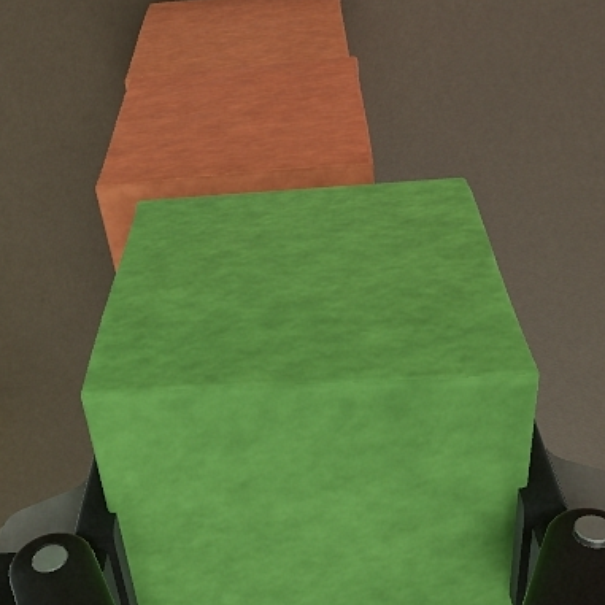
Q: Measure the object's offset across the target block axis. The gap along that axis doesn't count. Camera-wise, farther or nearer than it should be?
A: Nearer

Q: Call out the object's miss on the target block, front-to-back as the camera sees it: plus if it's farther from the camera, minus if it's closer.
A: -12 mm

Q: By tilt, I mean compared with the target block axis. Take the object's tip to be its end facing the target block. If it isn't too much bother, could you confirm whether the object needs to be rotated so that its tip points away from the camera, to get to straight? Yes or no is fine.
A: No

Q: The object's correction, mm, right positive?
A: -13 mm

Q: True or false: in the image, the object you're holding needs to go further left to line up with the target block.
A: True

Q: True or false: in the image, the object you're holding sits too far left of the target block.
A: False
